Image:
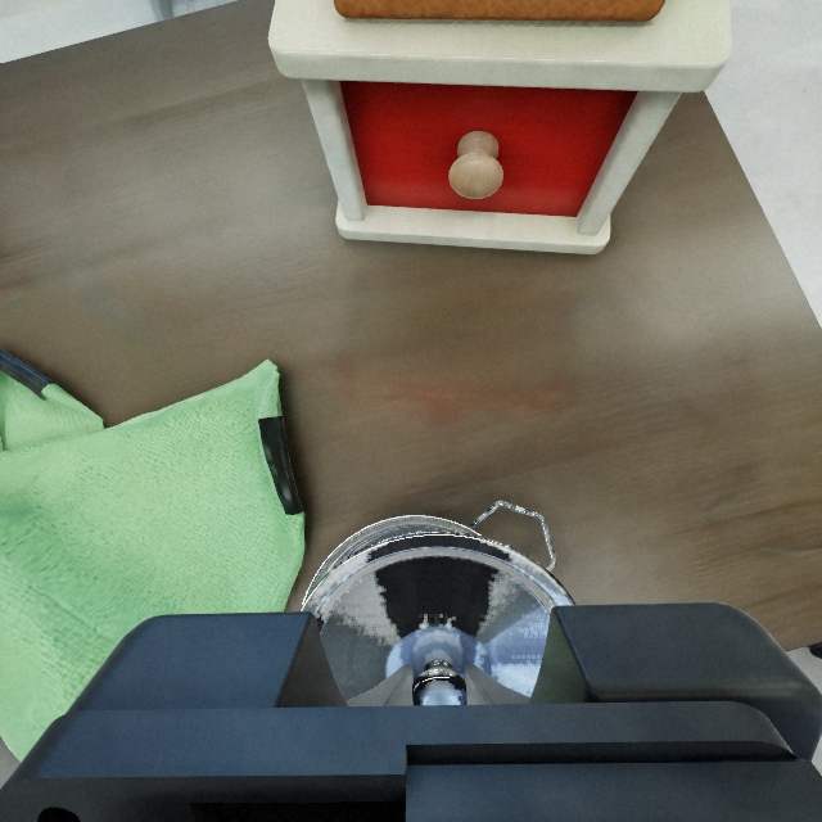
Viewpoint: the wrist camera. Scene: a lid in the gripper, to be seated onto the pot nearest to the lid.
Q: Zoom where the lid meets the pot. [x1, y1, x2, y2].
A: [260, 370, 710, 820]
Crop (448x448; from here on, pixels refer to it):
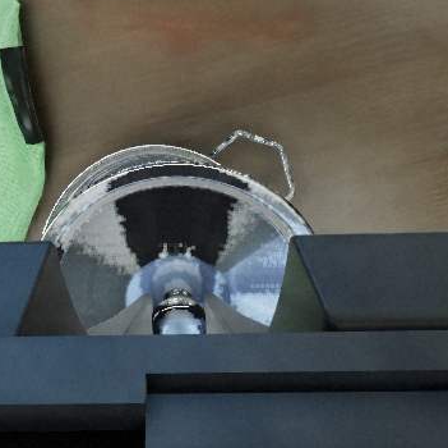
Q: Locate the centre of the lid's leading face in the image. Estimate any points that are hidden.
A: (178,295)
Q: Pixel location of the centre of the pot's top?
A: (156,270)
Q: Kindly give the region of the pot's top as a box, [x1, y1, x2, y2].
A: [35, 145, 279, 411]
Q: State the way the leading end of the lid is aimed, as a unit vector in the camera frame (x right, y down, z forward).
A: [0.03, -0.21, 0.98]
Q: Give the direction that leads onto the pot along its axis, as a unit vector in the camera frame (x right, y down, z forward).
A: [0.05, 0.21, 0.98]
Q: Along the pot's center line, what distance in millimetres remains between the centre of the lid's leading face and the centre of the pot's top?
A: 34.4 mm
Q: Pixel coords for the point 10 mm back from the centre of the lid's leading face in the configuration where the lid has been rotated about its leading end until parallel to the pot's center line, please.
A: (178,306)
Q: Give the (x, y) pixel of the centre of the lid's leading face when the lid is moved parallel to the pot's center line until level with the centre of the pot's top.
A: (177,266)
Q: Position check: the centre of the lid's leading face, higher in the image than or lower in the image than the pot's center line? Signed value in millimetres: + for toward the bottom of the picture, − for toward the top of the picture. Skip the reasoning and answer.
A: -1.5
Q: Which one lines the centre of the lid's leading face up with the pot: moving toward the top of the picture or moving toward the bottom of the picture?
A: down
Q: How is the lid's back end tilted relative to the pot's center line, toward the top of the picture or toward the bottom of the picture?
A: down
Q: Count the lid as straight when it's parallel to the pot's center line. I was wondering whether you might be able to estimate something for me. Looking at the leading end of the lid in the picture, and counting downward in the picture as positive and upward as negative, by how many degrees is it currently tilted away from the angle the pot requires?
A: -24°
